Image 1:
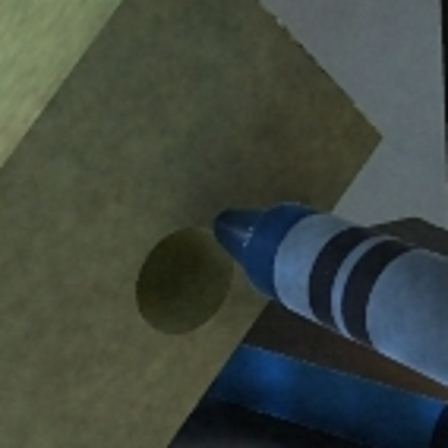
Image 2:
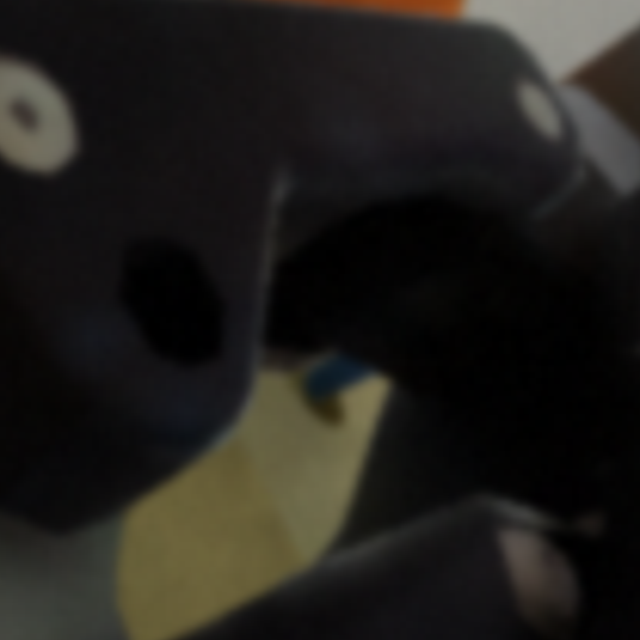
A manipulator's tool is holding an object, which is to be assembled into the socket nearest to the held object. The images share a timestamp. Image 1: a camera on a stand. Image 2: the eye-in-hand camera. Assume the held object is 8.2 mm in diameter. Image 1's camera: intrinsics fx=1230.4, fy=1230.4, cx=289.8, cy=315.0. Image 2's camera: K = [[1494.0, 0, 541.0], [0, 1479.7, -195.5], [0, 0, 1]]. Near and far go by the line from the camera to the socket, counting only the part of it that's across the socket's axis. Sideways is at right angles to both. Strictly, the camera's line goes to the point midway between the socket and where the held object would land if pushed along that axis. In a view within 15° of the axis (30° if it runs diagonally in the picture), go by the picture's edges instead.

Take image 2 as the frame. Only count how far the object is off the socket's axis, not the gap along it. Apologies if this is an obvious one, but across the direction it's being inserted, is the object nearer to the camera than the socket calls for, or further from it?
nearer

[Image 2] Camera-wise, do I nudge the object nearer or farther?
farther
